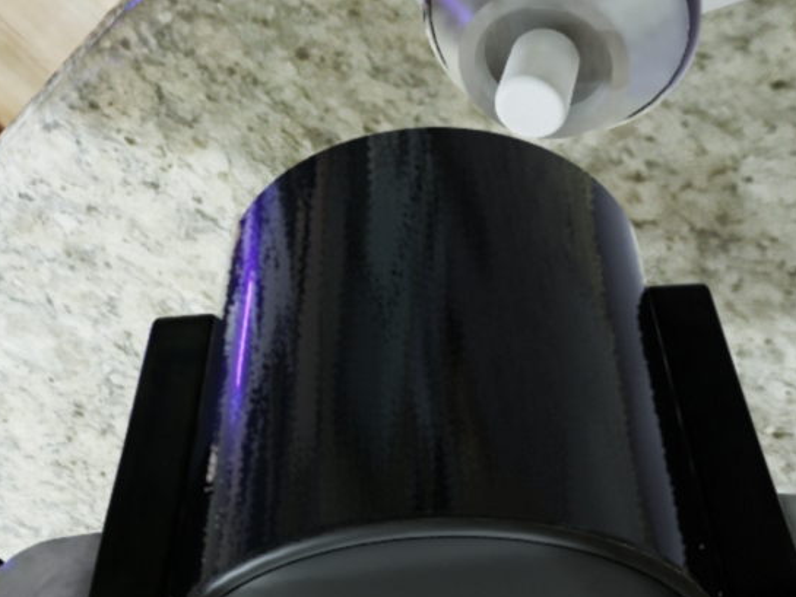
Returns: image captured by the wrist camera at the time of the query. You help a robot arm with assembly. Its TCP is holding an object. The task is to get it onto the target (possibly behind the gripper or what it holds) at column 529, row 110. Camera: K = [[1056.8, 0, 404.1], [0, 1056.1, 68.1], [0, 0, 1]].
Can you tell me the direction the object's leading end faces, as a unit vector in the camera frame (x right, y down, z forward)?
[0.00, -0.59, 0.81]

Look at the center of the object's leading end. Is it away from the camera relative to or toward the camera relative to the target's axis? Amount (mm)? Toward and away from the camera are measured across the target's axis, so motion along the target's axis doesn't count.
Toward, 1.1 mm

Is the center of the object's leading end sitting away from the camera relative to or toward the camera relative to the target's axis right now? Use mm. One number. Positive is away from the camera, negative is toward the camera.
-1.1

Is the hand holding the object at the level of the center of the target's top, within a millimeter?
No

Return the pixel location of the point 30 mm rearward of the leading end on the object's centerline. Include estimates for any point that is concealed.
(440, 505)

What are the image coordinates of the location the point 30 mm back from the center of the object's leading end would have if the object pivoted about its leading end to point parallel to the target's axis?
(363, 483)

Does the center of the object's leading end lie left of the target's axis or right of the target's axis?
Left

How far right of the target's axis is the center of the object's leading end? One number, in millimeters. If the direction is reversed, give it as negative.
-5.4

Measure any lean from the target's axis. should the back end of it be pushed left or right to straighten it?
left

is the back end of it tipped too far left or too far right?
right

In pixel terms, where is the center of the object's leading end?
(432, 286)

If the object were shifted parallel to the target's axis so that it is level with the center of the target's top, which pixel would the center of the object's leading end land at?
(499, 94)

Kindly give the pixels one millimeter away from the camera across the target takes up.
5.1

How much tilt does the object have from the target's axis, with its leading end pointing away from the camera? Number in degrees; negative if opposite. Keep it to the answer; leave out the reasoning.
-1

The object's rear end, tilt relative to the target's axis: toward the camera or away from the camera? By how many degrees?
Away, 1°

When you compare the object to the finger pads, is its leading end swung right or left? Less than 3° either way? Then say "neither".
neither

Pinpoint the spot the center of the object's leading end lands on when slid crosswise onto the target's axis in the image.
(471, 306)

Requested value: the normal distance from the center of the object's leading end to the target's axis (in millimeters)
5.5 mm

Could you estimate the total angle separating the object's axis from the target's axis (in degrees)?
16°
